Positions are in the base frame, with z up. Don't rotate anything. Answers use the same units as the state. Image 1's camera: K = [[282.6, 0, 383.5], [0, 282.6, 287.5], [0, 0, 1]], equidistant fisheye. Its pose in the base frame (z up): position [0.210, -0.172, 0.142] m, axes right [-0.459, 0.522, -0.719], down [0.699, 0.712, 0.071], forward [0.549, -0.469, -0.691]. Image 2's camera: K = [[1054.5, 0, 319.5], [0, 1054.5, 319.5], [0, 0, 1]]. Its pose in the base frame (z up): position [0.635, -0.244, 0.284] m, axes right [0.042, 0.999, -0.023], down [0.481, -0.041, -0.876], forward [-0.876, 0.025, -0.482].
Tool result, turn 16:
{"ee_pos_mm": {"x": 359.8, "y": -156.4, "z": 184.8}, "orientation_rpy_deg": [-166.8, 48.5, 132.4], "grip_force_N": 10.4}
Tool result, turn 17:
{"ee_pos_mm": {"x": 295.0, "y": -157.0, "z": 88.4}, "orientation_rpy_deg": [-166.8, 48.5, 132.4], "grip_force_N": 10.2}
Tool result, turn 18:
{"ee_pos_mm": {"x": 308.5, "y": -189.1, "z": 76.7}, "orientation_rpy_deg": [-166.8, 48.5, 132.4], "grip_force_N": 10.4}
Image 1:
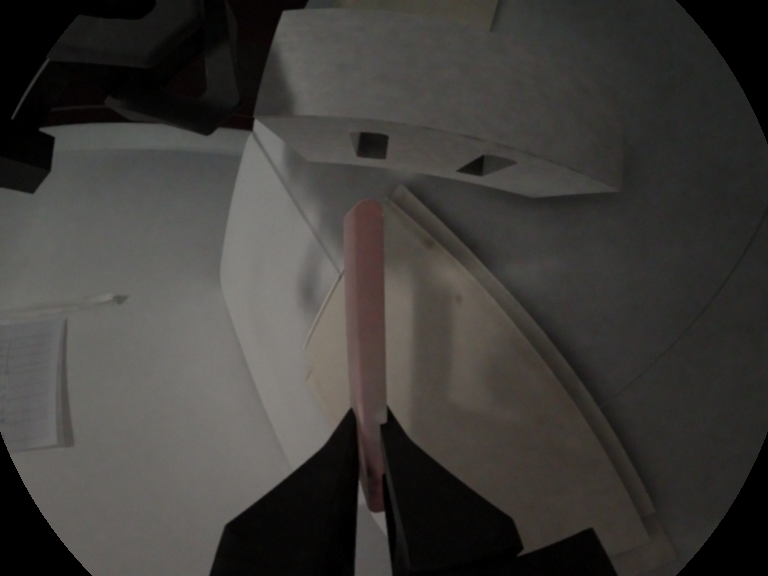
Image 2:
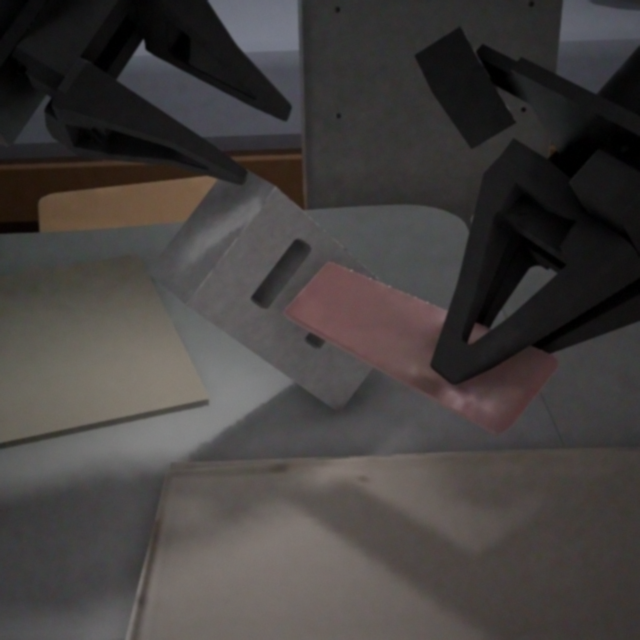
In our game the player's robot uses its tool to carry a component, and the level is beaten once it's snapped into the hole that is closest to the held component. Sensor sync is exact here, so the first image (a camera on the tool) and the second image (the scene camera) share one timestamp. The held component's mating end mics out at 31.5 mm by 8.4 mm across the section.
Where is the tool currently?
{"x": 308.5, "y": -189.1, "z": 76.7}

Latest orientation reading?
[-166.8, 48.5, 132.4]

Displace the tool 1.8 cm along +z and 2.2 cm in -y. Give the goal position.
{"x": 308.5, "y": -211.1, "z": 94.7}
